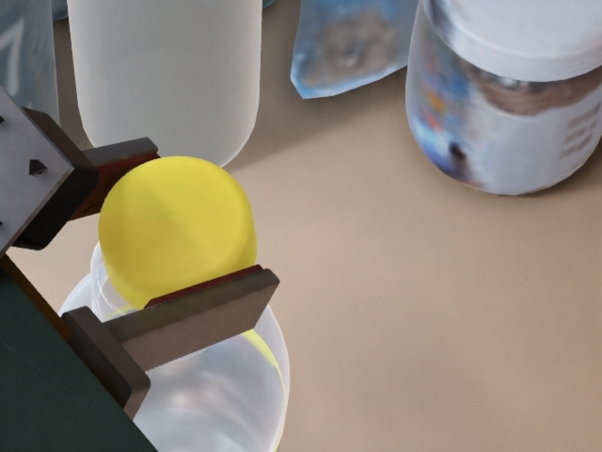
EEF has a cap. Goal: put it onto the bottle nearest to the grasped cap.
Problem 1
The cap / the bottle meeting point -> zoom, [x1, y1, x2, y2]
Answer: [0, 70, 330, 400]
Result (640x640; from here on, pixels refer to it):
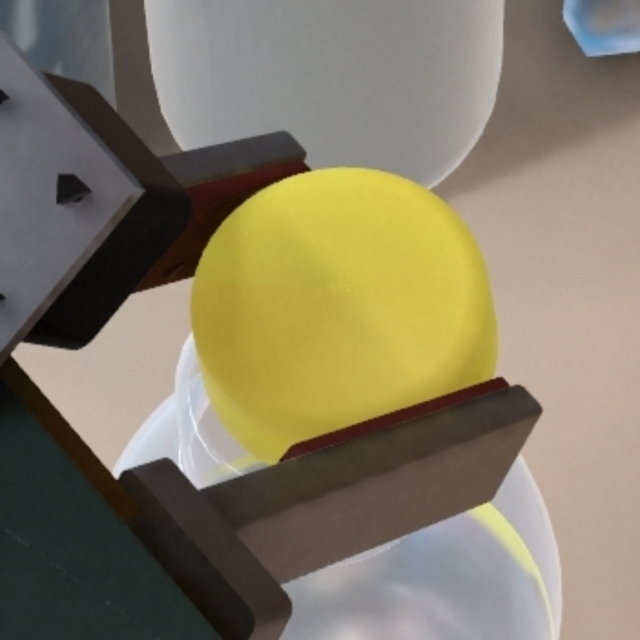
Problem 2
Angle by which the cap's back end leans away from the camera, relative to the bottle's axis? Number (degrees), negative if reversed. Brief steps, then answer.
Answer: If it were straight, the cap would be seen about 30° from end-on
It's seen about 27° from end-on
Its back end leans 30 - 27 = 3° closer to the camera, so its leading end points farther from the camera
Answer: -3
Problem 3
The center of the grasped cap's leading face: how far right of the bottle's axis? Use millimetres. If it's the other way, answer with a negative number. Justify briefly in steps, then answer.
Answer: Leading end at (349, 349), bottle at (311, 384)
Gap along the axis ≈ 3.0 mm
Pushed straight on, it lands at (350, 360)
Its miss has a component of 39.4 px right
Scale that way ≈ 7.39 px/mm
Offset = 39.4 / 7.39 = 5.3 mm
Answer: 5.3
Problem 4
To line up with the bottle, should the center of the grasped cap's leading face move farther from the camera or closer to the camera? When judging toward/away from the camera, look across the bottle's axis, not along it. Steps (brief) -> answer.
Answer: Leading end at (349, 349), bottle at (311, 384)
Gap along the axis ≈ 3.0 mm
Pushed straight on, it lands at (350, 360)
Its miss has a component of 22.1 px farther from the camera
Scale that way ≈ 6.41 px/mm
Offset = 22.1 / 6.41 = 3.4 mm
Answer: closer
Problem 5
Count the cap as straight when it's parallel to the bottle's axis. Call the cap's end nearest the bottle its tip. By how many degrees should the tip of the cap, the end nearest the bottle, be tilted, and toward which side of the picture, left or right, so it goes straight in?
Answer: 4° to the left
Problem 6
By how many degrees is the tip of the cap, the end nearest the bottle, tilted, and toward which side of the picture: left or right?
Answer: 4° to the right
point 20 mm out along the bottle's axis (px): (307, 309)
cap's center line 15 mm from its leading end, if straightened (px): (347, 292)
